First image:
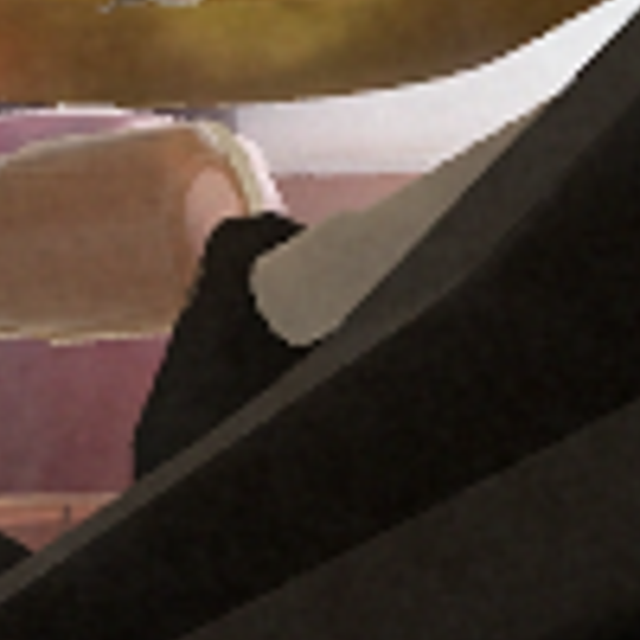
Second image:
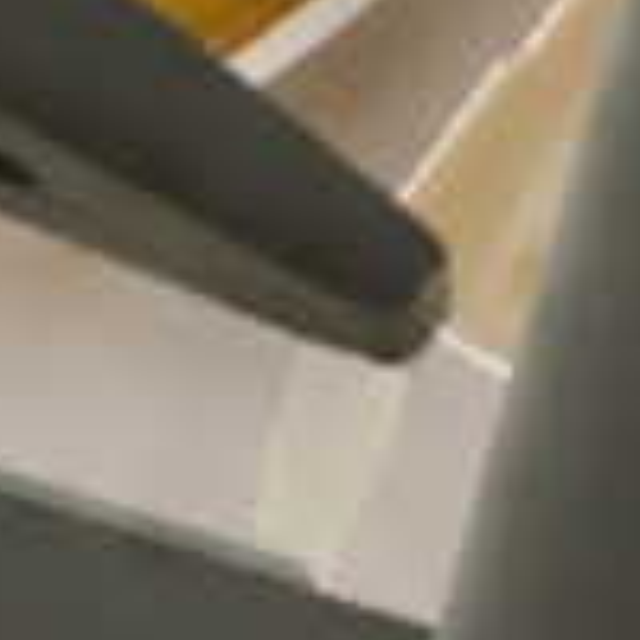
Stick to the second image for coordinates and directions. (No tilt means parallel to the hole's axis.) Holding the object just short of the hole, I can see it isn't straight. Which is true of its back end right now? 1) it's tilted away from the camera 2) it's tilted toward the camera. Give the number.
1

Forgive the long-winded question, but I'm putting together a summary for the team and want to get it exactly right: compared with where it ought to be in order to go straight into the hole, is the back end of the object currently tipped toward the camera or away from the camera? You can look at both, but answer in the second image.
Away

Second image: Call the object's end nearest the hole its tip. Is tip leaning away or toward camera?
toward

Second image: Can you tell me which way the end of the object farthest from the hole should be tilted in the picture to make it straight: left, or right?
Left

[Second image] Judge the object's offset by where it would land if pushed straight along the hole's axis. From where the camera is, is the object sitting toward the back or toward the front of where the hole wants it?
front

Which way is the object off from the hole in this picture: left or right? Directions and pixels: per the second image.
left

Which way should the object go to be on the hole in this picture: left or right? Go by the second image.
right
